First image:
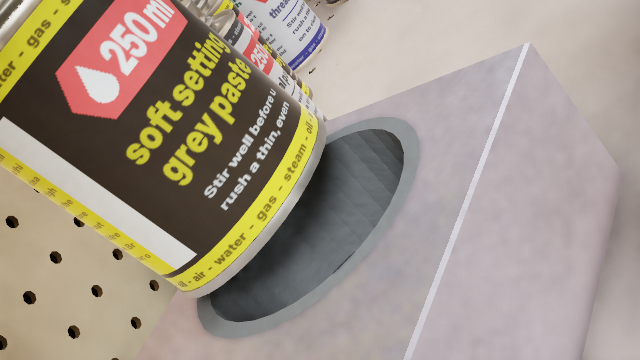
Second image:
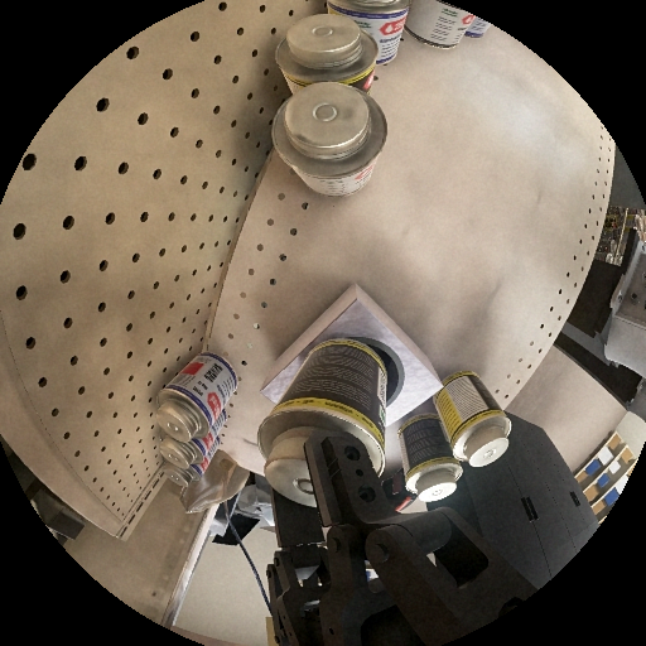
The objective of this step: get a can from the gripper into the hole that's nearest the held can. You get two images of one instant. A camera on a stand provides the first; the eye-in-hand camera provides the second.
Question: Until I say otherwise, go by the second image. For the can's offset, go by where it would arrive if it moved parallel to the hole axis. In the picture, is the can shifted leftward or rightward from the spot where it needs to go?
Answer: It's shifted leftward.
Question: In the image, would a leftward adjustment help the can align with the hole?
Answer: No
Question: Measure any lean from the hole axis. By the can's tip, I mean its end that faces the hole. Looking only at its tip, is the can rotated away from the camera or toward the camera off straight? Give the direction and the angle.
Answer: Away from the camera, 4°
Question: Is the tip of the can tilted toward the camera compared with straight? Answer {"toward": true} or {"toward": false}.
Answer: {"toward": false}
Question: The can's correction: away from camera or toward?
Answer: Away from the camera.
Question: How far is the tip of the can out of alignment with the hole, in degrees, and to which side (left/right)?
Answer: 8 degrees, right
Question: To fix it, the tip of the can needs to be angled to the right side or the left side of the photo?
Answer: It needs to be angled to the left side.
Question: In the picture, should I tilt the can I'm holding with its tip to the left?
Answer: Yes
